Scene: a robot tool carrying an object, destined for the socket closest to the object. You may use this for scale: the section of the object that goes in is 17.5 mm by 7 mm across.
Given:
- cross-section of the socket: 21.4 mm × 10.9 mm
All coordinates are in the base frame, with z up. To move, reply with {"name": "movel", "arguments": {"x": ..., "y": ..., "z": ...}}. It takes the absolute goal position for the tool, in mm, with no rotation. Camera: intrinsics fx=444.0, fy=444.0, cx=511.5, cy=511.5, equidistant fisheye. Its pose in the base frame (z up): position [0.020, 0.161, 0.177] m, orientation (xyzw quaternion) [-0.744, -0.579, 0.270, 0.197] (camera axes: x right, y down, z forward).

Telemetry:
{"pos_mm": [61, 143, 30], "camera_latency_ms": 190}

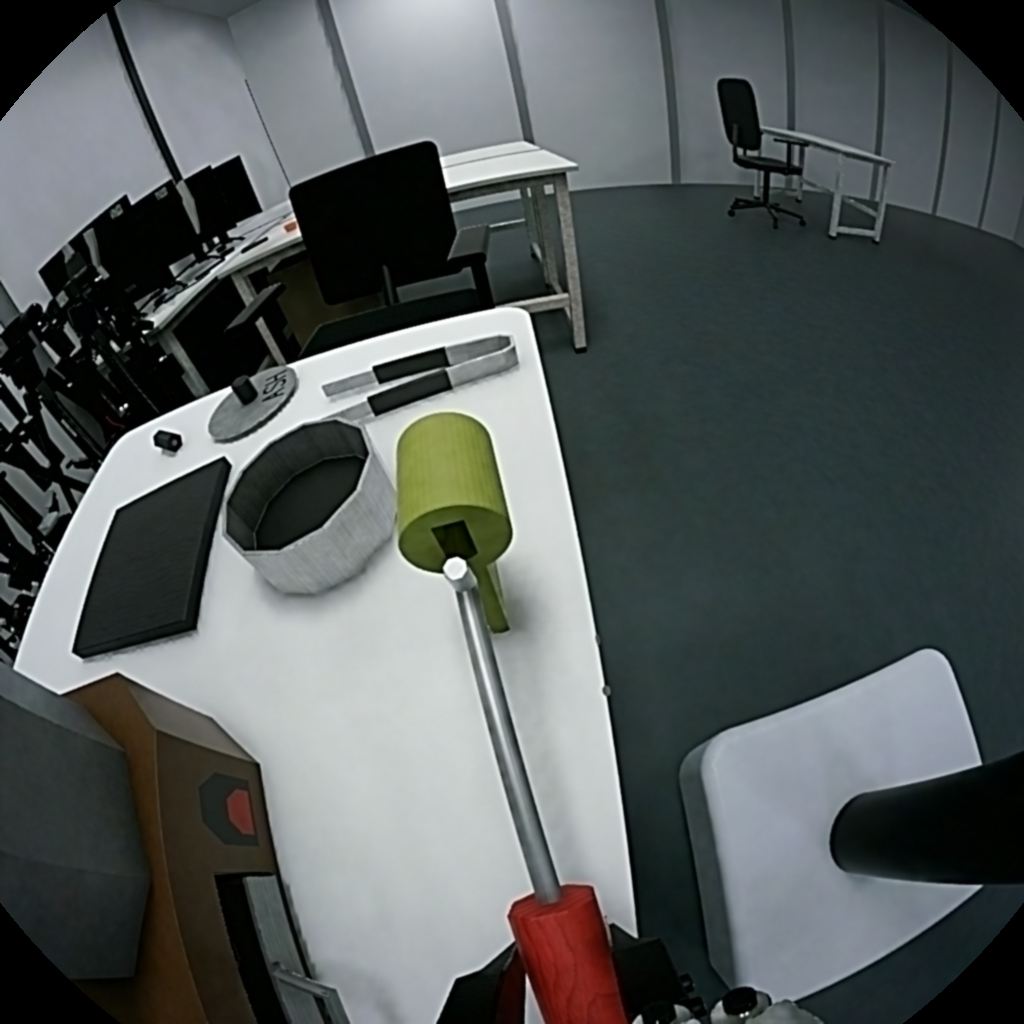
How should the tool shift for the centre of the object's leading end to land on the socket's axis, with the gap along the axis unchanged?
{"name": "movel", "arguments": {"x": 61, "y": 143, "z": 27}}
